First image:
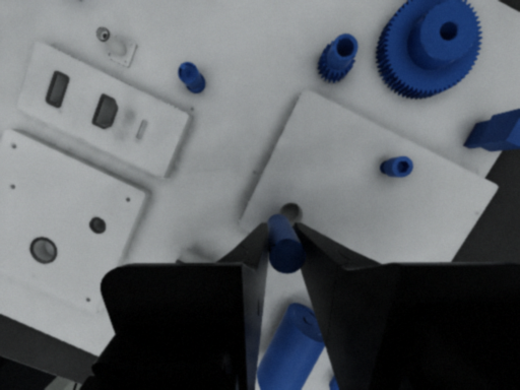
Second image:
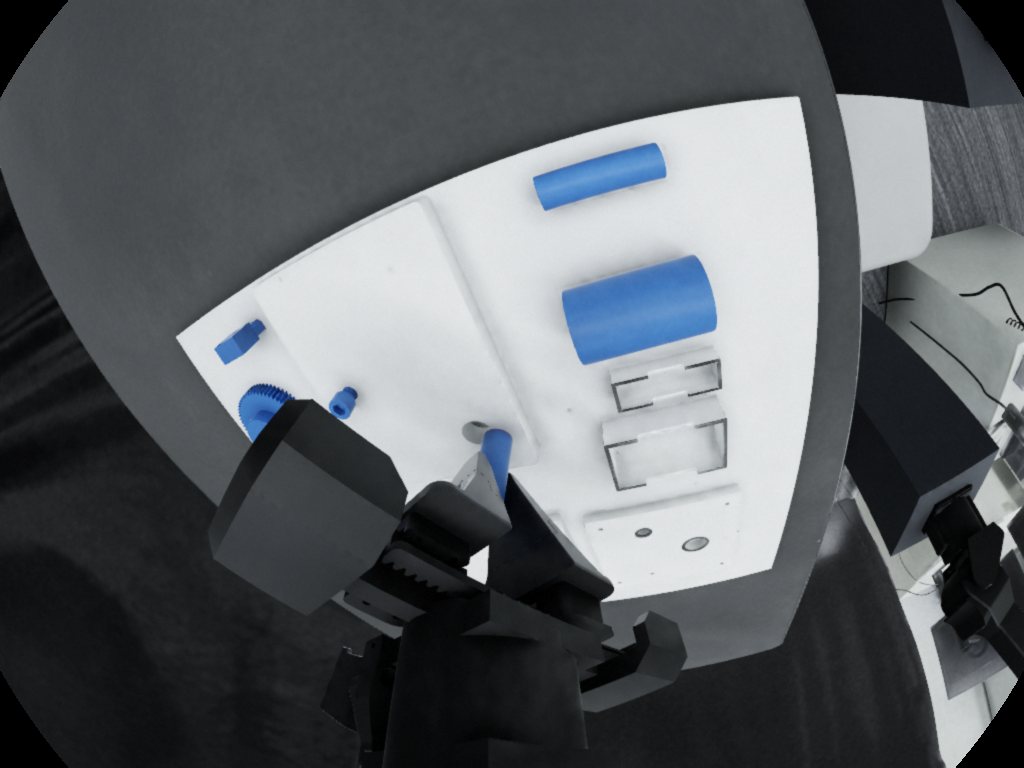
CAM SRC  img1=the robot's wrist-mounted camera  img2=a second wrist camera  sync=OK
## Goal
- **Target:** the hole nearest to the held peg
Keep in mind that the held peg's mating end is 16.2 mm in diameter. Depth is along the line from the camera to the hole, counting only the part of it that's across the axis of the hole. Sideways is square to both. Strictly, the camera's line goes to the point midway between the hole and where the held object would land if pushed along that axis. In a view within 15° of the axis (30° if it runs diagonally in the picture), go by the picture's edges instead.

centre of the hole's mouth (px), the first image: (290, 214)
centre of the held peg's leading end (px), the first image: (278, 224)
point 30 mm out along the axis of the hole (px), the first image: (298, 226)
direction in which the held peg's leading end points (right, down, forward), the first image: [0.00, -0.12, 0.99]
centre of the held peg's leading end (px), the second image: (498, 439)
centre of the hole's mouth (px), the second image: (477, 433)
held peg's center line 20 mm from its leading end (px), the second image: (492, 466)
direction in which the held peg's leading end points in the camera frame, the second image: [0.11, -0.58, 0.81]
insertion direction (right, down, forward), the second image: [0.10, -0.59, 0.80]
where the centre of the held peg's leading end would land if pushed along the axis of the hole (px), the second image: (498, 436)
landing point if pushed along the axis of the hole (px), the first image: (277, 224)
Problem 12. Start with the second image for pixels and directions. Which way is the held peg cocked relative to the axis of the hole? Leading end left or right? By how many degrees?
right, 1°
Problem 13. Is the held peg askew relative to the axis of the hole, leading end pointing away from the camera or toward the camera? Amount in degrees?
away, 1°
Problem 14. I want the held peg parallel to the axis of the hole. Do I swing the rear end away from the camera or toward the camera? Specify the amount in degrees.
away, 1°
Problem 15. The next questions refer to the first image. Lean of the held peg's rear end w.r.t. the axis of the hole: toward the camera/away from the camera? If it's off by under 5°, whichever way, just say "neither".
neither
